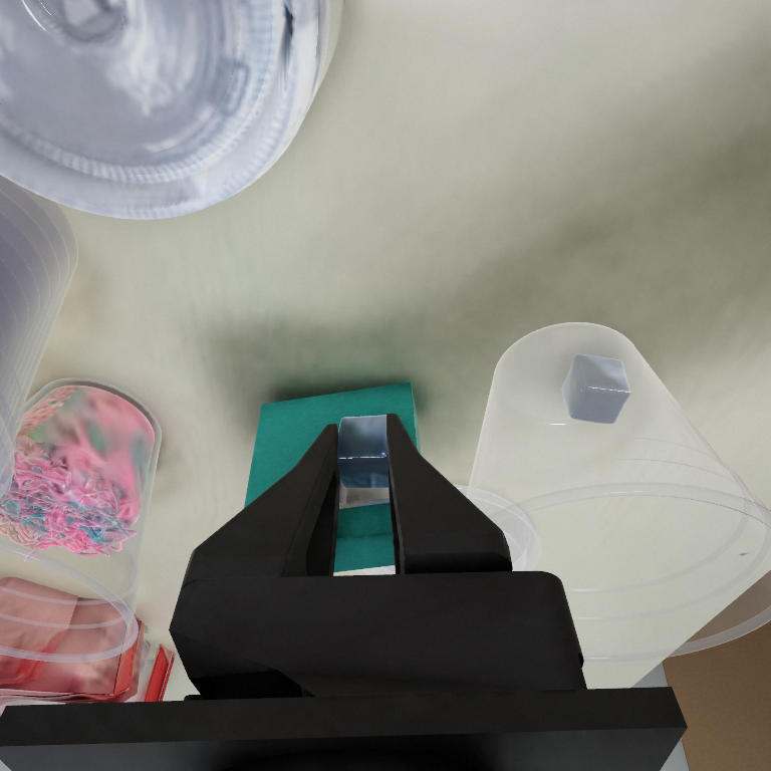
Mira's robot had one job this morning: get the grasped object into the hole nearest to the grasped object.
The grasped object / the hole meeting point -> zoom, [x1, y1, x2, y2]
[300, 410, 430, 540]
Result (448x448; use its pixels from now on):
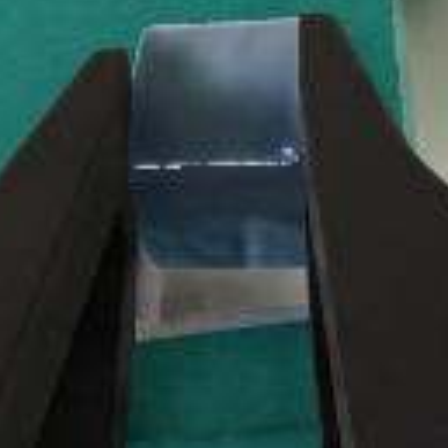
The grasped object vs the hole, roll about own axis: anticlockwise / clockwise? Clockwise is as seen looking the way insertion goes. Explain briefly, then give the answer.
Across its leading end, its midline runs from [158, 199] to [344, 195]
Matched to the hole, that would run from [158, 209] to [344, 184]
So it's rolled about 8° clockwise
So: Clockwise
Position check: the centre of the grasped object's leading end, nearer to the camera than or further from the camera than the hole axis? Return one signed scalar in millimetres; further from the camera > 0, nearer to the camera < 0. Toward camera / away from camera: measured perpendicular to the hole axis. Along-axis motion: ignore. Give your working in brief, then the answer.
Leading end at [250, 197], hole at [237, 226]
Gap along the axis ≈ 6.2 mm
Pushed straight in, it lands at [262, 235]
Its miss has a component of 16.0 px nearer to the camera
Scale that way ≈ 7.82 px/mm
Offset = 16.0 / 7.82 = 2.0 mm
So: -2.0
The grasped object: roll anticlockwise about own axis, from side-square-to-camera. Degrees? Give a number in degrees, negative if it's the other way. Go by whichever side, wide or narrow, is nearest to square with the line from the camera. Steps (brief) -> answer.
Across its leading end, its midline runs from [158, 199] to [344, 195]
Square to the camera, that would run from [160, 227] to [340, 167]
So it's rolled about 21° clockwise
So: -21
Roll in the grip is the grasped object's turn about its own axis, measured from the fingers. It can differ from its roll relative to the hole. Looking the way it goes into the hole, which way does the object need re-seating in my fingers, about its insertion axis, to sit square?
Counterclockwise
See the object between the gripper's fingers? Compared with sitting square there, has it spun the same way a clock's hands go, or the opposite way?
It has spun the same way as a clock's hands, by 6°.
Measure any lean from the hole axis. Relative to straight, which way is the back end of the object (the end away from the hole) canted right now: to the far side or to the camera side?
Camera side
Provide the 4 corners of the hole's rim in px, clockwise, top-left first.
[136, 162], [337, 134], [348, 297], [131, 325]
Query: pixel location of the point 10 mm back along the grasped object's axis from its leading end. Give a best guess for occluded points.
[231, 138]
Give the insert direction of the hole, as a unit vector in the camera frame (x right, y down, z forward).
[0.17, 0.72, 0.68]
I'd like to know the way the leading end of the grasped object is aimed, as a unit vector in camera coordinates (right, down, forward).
[0.16, 0.65, 0.74]
